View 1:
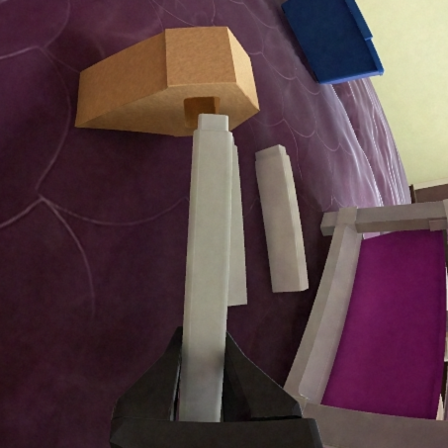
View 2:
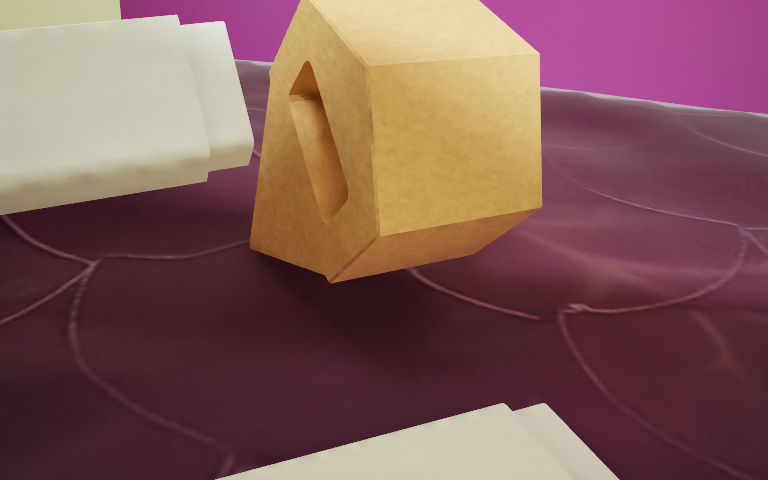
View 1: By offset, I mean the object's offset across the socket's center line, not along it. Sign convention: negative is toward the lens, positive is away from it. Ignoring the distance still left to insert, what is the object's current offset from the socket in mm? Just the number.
-14

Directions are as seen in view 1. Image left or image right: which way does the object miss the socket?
Image right

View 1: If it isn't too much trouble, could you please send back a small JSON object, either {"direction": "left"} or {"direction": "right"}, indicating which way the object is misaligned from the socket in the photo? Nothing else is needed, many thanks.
{"direction": "right"}

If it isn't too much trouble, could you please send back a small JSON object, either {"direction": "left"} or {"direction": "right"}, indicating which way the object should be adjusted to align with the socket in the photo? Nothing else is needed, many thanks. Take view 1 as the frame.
{"direction": "left"}

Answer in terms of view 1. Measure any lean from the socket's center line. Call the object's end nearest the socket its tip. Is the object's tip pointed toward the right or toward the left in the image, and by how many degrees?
Toward the right, 7°
